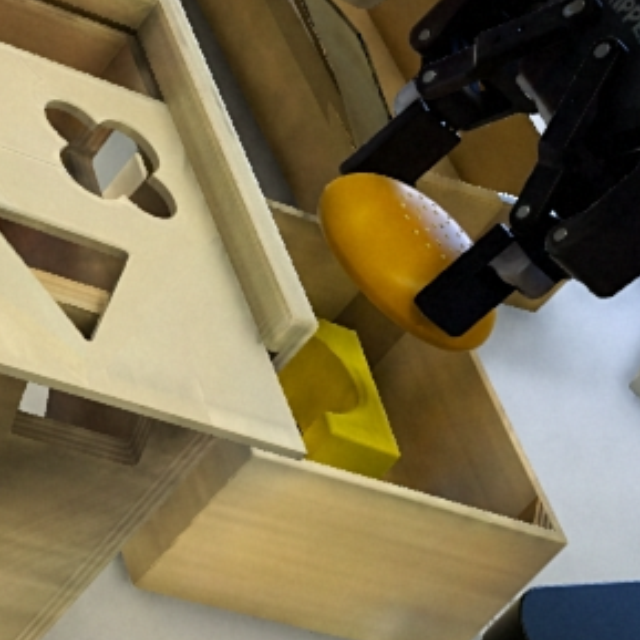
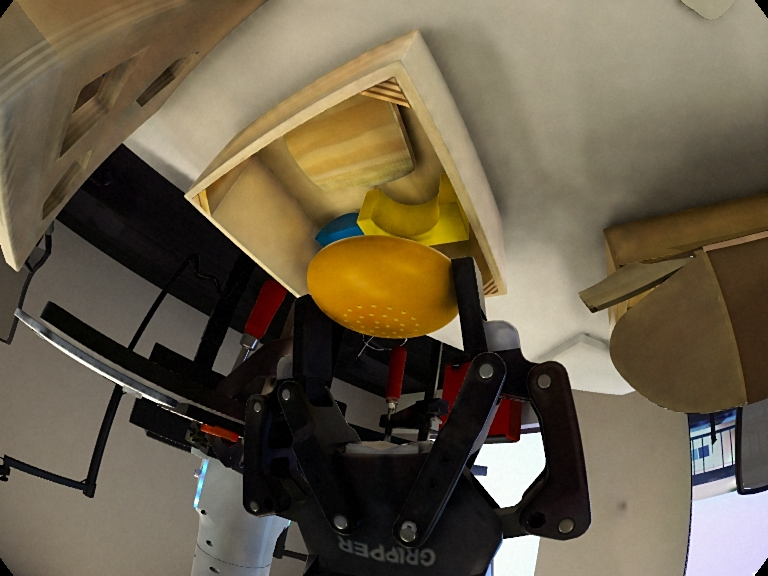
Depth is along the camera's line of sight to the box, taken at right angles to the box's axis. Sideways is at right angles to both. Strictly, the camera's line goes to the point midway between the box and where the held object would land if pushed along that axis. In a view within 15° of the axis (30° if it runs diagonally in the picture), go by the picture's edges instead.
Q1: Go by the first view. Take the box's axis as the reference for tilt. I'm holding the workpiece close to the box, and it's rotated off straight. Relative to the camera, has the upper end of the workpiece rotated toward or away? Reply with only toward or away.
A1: away
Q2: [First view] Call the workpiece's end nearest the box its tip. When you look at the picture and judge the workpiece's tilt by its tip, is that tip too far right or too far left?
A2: The tip is too far left.
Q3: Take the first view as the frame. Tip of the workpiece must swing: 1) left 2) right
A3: 2
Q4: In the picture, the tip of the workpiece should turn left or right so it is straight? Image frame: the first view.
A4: right
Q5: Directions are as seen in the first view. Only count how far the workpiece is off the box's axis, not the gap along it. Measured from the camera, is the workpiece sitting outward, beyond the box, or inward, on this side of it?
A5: Outward
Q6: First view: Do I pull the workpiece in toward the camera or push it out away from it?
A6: Pull it in toward the camera, 24.4 mm.
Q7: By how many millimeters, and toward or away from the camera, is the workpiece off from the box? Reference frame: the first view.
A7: 24.4 mm away from the camera.
